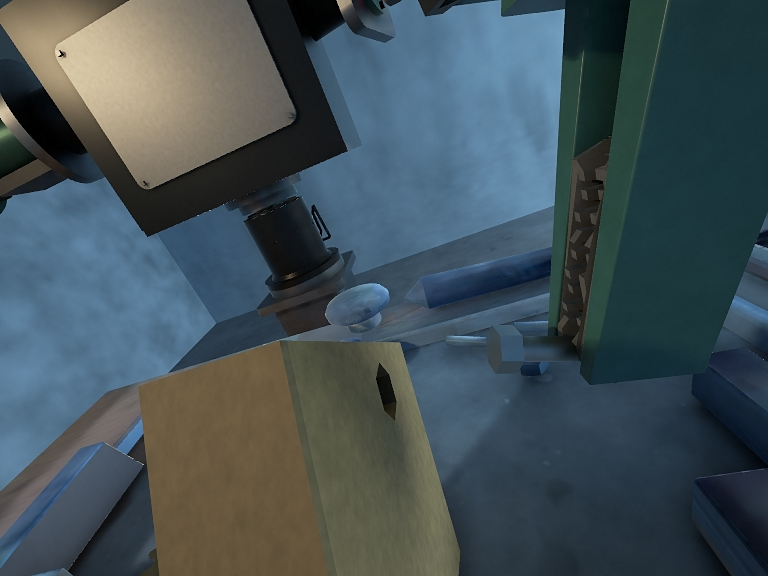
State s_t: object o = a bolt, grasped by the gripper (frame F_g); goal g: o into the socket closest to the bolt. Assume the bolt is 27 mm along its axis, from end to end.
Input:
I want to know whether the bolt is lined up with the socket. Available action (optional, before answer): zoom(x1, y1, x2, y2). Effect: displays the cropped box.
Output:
zoom(290, 200, 600, 510)
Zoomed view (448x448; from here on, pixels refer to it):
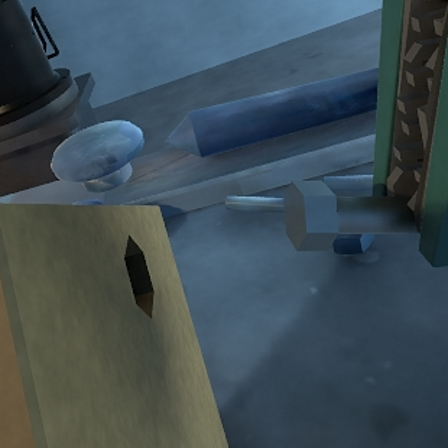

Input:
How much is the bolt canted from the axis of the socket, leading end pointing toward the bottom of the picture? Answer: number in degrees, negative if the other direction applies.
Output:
-14

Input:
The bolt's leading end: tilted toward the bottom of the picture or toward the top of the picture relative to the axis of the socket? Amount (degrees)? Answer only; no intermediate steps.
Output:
up, 14°

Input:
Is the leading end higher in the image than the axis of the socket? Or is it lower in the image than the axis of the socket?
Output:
higher

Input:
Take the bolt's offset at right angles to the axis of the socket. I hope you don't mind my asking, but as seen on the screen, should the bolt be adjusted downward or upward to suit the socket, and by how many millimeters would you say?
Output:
Downward, 2.6 mm

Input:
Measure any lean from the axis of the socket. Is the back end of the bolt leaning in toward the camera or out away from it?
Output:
away

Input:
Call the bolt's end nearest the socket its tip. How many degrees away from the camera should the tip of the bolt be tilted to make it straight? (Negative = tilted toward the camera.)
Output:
18°

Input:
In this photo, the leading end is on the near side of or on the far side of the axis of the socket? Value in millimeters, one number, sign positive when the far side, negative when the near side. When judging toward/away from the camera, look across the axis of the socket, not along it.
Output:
6.7

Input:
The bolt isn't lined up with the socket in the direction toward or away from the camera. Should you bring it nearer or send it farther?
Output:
Nearer

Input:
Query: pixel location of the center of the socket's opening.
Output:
(140, 276)

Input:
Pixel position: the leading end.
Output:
(294, 215)

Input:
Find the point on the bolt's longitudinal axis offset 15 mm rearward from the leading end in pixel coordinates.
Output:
(385, 214)

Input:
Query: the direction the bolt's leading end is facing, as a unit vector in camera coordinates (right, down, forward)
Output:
[-1.00, 0.00, -0.04]

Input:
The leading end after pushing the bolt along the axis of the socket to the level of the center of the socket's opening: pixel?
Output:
(146, 257)

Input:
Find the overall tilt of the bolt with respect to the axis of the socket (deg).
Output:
23°
